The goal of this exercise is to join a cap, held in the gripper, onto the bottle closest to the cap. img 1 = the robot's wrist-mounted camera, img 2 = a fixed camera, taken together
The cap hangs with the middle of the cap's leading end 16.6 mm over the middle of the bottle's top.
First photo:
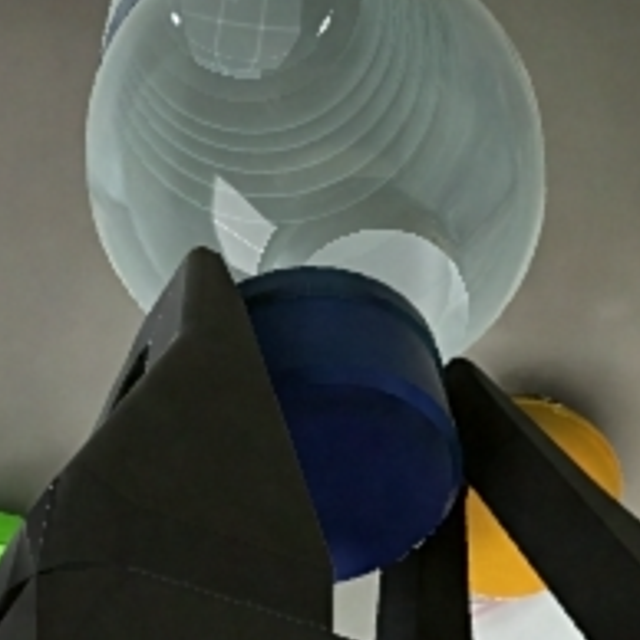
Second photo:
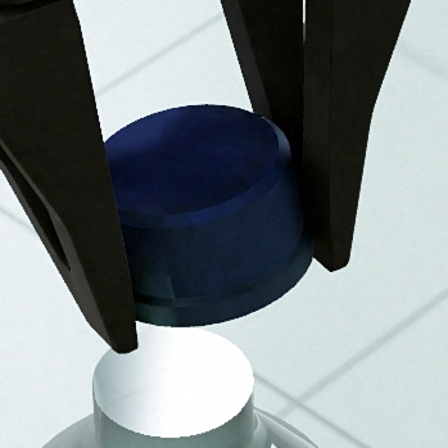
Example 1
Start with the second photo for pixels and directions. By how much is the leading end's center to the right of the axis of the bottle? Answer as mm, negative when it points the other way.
6

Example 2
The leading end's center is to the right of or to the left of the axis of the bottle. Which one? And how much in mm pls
Right, 6 mm

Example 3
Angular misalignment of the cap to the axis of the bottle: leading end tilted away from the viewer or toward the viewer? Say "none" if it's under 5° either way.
Toward

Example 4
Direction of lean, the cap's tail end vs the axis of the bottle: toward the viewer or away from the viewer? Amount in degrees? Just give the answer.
Away, 6.4°

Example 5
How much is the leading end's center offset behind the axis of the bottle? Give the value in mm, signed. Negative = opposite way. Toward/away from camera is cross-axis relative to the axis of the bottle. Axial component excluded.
10

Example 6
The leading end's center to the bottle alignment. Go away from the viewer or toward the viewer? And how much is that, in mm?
Toward, 10 mm

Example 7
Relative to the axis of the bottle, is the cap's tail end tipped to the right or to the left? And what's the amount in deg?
Left, 8.9°

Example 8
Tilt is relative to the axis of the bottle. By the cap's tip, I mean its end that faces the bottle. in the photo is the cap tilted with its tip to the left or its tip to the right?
right

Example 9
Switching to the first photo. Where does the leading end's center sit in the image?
[302, 385]

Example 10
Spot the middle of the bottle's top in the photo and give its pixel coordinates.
[376, 317]

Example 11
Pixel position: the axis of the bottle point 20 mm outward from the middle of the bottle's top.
[400, 379]

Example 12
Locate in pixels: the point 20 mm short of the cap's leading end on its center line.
[321, 490]

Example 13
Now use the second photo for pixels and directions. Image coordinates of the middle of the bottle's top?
[172, 381]

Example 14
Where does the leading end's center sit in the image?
[206, 260]

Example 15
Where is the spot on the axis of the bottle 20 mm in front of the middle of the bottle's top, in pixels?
[169, 289]

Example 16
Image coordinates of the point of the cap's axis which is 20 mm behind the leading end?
[183, 158]

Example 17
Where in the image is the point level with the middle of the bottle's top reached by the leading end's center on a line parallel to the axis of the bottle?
[208, 336]

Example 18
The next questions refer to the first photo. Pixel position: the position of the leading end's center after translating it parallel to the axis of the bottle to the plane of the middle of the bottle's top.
[290, 332]

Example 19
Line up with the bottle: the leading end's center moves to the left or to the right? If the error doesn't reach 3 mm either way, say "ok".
Right

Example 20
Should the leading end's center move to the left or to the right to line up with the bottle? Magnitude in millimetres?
Right, 12 mm
